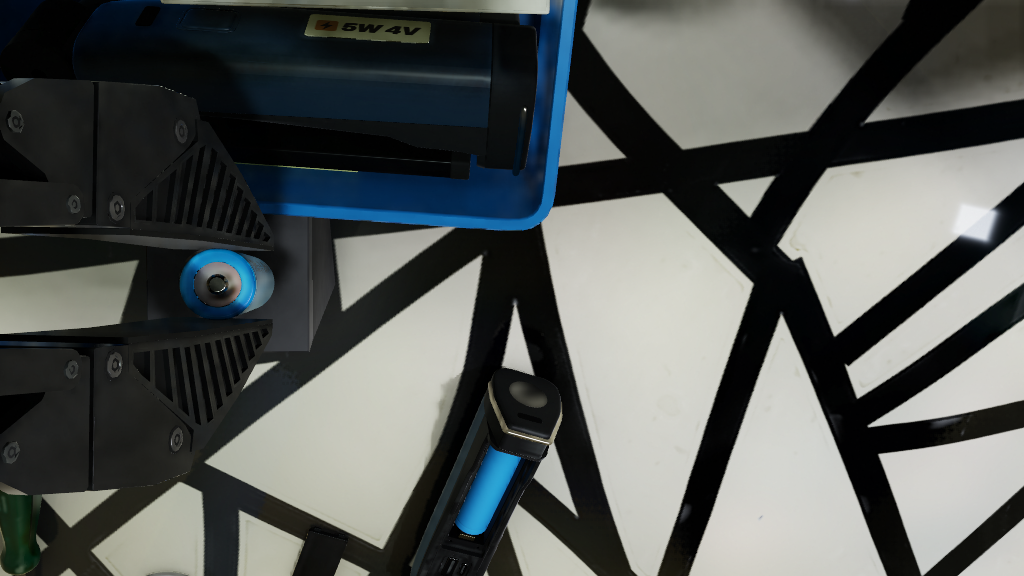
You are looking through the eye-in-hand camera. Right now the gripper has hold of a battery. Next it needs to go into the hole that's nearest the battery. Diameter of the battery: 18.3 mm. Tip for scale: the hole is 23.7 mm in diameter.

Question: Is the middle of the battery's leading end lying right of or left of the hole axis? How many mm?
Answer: right, 12.0 mm
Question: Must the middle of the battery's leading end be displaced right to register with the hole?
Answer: no
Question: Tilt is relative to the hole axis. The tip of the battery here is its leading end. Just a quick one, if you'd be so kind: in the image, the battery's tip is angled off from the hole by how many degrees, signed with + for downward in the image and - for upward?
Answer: +4°
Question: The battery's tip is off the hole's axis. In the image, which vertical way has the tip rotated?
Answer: Down
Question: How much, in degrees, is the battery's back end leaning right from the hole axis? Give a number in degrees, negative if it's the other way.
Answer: 1
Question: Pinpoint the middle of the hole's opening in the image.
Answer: (214, 281)
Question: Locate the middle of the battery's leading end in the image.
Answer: (246, 282)
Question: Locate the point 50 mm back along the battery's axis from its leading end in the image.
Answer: (226, 283)
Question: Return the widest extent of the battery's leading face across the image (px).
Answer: 58 px
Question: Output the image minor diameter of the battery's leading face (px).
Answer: 54 px
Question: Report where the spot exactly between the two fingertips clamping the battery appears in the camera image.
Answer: (221, 284)
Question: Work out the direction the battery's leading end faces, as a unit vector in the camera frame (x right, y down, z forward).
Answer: [-0.23, -0.01, 0.97]
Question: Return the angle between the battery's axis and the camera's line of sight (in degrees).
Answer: 6 degrees
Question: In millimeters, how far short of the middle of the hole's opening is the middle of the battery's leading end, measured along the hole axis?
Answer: Unclear when looking along the axis: about 5 to 35 mm. A side view would help.
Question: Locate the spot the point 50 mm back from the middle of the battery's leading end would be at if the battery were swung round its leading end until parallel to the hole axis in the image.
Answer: (223, 296)
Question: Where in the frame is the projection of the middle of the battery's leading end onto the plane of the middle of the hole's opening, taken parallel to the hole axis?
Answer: (250, 280)
